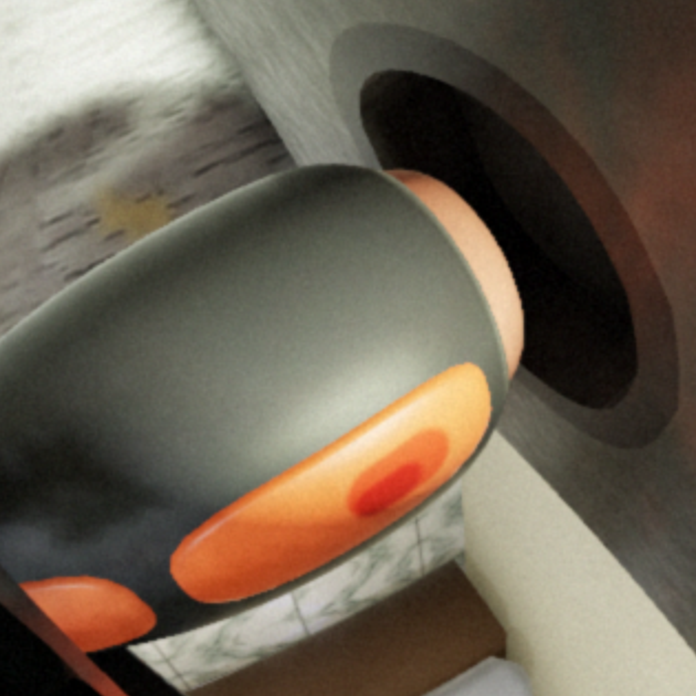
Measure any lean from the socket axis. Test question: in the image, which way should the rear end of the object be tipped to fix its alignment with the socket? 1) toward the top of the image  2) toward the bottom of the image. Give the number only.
2
